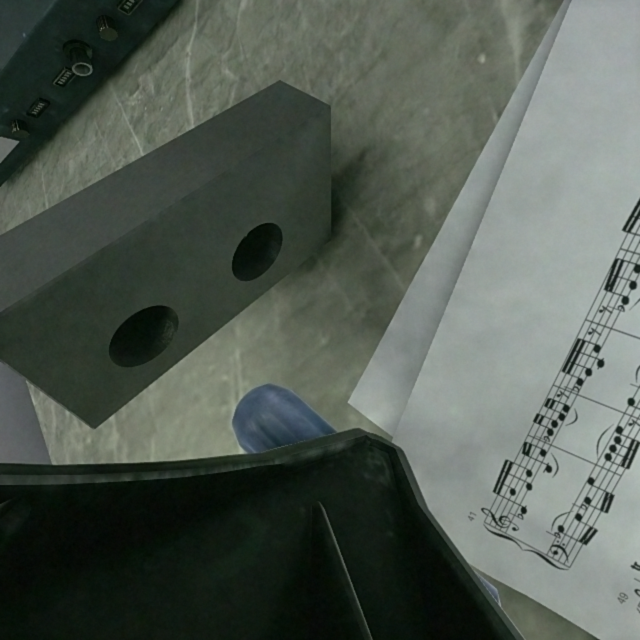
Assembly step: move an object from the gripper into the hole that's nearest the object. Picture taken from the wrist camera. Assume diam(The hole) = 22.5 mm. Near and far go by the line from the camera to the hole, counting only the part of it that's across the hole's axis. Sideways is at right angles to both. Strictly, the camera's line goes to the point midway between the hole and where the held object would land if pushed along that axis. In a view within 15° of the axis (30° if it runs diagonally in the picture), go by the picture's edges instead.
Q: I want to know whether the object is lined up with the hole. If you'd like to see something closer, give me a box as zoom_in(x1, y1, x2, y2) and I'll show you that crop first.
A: zoom_in(20, 240, 290, 510)
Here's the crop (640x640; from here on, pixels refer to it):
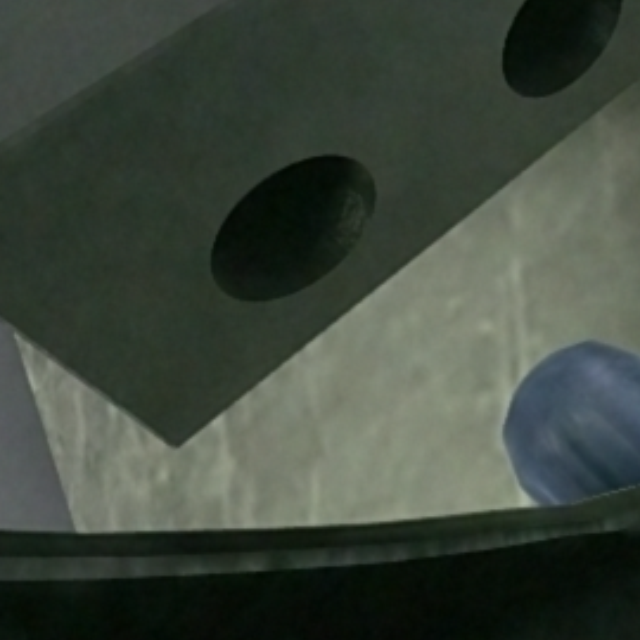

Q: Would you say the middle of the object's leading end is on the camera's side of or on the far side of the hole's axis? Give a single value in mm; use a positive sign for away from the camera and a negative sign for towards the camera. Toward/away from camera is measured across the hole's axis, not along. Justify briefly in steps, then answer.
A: Leading end at (542, 381), hole at (298, 229)
Gap along the axis ≈ 34.7 mm
Pushed straight in, it lands at (372, 216)
Its miss has a component of 38.8 px away from the camera
Scale that way ≈ 4.72 px/mm
Offset = 38.8 / 4.72 = 8.2 mm
Final answer: 8.2

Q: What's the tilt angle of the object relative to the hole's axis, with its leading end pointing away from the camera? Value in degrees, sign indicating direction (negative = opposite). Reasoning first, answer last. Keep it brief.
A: If it were straight, the object would be seen about 67° from end-on
It's seen about 68° from end-on
Its rear end leans 68 - 67 = 1° away from the camera, so its leading end points towards the camera
Final answer: -1
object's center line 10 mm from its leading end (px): (599, 436)
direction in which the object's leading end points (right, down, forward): [-0.73, -0.57, 0.38]
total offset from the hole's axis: 11.3 mm
